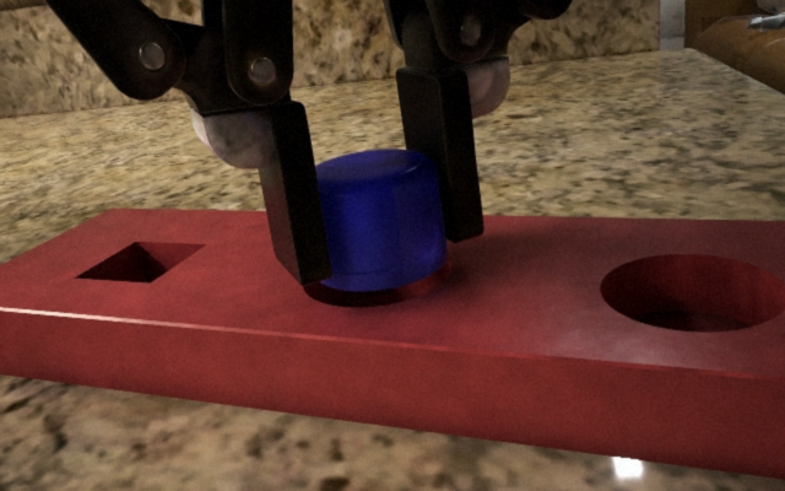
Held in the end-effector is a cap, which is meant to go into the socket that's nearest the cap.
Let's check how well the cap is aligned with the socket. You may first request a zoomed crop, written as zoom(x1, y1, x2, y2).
zoom(240, 130, 560, 450)
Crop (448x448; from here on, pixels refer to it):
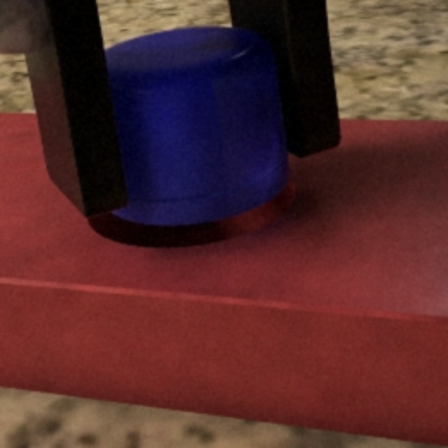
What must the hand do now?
It's lined up and straight, so slide it straight in.
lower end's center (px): [196, 184]
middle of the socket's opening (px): [190, 199]
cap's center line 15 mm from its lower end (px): [183, 98]
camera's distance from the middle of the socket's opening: 17.4 cm
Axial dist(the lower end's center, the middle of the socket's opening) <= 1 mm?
no
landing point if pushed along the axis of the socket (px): [198, 201]
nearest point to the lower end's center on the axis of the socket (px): [188, 182]
